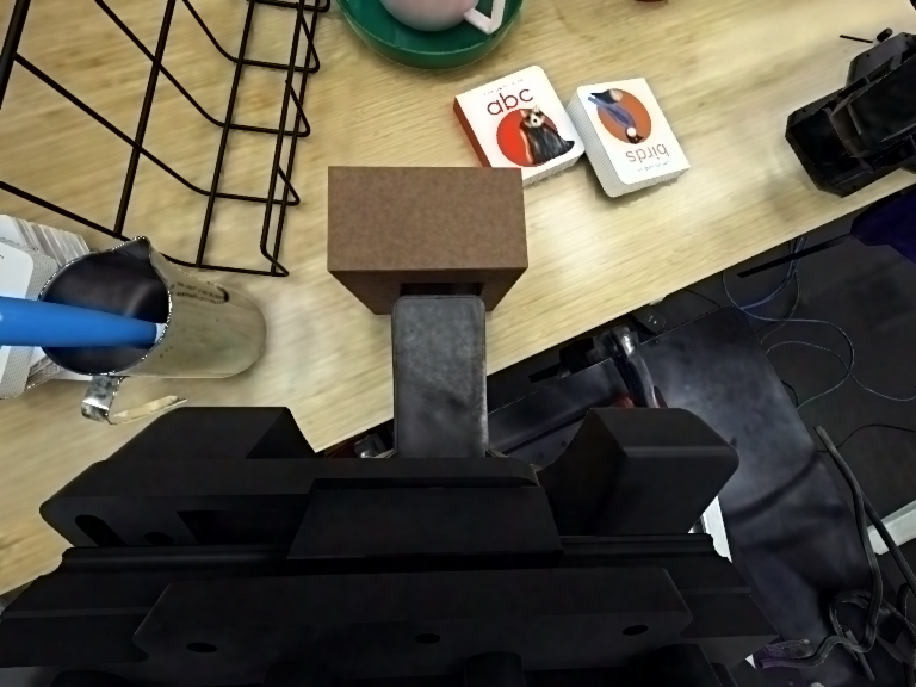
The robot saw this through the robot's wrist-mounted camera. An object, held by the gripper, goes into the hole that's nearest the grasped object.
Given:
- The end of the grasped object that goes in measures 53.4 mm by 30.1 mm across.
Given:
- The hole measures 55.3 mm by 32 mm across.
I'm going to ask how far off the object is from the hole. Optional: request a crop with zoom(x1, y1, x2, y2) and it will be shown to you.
zoom(300, 190, 580, 470)
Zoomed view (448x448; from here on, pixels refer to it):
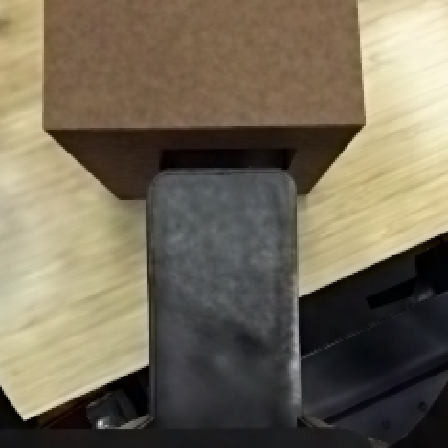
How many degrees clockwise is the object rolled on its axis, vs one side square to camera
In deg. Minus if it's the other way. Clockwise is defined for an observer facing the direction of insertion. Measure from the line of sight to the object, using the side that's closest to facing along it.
0
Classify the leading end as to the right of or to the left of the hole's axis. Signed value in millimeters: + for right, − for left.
-2
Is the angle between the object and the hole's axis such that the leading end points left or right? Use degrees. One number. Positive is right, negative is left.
1
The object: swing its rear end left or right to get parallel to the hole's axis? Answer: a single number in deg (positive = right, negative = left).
1
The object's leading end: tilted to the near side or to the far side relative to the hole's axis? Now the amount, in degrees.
3° to the far side
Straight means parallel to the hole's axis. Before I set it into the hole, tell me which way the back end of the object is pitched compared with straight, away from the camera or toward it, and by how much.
Toward the camera by 3°
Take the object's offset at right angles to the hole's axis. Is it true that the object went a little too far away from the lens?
No
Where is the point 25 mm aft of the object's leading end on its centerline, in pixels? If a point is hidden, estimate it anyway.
[220, 244]
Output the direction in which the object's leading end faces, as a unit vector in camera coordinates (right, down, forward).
[-0.04, -0.99, 0.16]
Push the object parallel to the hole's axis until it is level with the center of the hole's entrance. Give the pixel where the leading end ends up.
[218, 149]
